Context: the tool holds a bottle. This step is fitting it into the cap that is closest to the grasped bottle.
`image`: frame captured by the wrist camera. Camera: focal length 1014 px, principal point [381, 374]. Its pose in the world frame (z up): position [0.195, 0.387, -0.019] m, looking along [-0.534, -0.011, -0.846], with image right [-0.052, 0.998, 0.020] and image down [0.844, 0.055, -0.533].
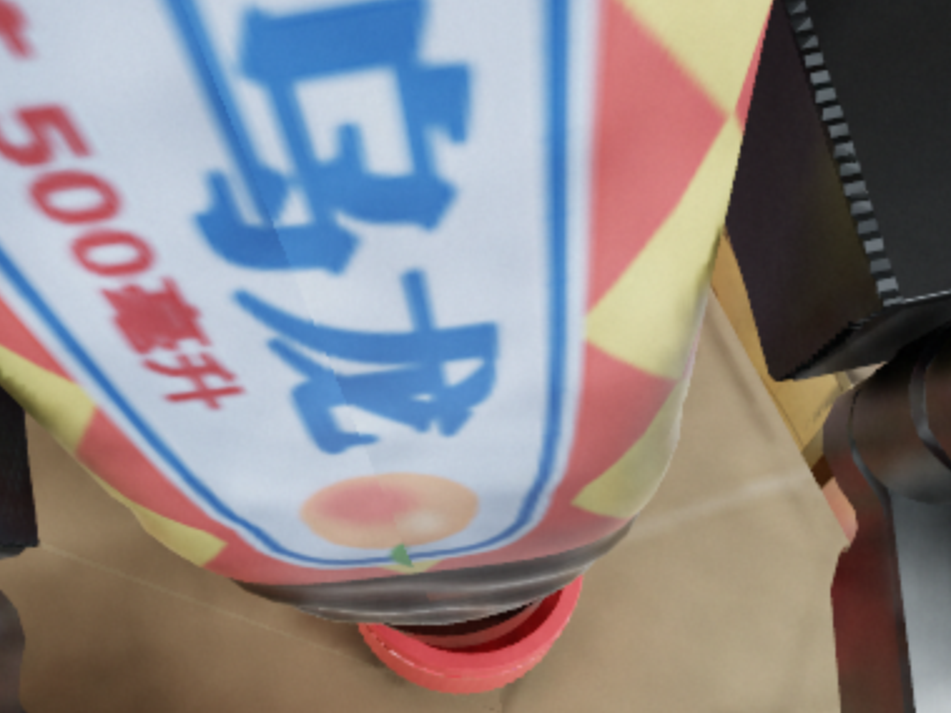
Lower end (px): [454, 543]
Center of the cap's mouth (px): [464, 551]
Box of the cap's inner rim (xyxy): [361, 460, 568, 653]
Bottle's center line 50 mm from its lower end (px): [412, 395]
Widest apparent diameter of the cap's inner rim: 207 px
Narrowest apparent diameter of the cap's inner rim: 189 px
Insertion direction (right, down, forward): [-0.02, 0.53, 0.85]
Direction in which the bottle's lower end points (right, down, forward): [0.16, 0.50, 0.85]
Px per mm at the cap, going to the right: 6.0
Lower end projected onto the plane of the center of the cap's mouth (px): [452, 554]
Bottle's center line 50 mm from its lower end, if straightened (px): [487, 381]

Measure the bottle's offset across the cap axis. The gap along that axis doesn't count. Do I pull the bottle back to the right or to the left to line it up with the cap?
right

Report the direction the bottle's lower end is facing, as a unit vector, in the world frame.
[-0.04, 0.18, -0.98]

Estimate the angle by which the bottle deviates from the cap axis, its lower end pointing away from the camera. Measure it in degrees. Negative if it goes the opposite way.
4

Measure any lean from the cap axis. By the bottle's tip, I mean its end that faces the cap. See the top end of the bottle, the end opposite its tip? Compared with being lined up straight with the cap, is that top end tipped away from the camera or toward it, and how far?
Toward the camera, 4 degrees.

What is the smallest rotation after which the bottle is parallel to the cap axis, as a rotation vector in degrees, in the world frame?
[-10, -2, 0]

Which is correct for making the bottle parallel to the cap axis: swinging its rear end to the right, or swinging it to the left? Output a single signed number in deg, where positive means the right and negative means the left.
10
